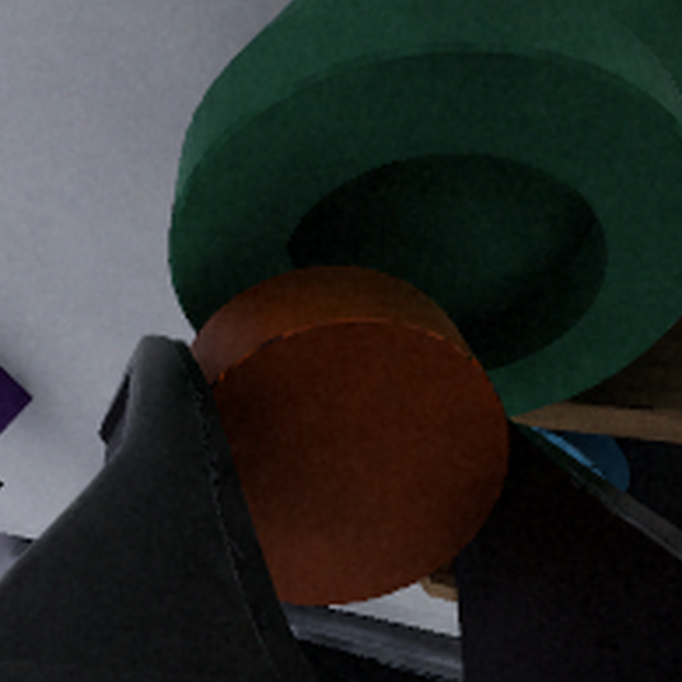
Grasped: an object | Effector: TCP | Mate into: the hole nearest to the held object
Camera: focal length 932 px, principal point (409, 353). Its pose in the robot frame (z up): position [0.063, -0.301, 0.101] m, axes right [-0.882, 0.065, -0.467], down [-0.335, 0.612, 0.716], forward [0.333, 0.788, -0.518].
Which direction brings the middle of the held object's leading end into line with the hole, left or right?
Right
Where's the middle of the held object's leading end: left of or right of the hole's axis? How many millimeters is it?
14.6 mm left
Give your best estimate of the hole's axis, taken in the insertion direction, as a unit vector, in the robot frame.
[0.52, 0.00, -0.85]
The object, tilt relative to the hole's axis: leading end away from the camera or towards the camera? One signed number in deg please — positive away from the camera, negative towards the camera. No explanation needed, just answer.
25
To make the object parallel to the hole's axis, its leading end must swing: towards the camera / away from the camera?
Towards
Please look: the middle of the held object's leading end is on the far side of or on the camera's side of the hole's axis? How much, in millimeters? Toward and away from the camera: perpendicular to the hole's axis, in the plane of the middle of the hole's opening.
11.6 mm to the far side
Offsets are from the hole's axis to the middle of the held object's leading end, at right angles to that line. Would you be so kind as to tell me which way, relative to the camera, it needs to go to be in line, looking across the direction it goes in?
Toward the camera
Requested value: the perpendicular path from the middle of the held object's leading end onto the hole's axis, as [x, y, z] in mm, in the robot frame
[-13.0, -10.8, -7.9]
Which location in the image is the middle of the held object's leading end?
(327, 405)
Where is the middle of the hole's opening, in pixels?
(444, 281)
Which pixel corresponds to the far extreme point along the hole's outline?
(441, 378)
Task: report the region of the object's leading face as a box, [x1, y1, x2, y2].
[173, 265, 471, 528]
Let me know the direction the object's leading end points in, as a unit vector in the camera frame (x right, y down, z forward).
[-0.23, -0.44, 0.87]
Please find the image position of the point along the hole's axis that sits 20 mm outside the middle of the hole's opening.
(459, 424)
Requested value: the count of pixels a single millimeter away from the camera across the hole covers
5.8
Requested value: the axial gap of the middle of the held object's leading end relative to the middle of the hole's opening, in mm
8.6
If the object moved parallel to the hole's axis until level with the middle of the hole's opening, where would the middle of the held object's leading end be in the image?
(326, 349)
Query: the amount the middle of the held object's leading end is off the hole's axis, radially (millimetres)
18.6
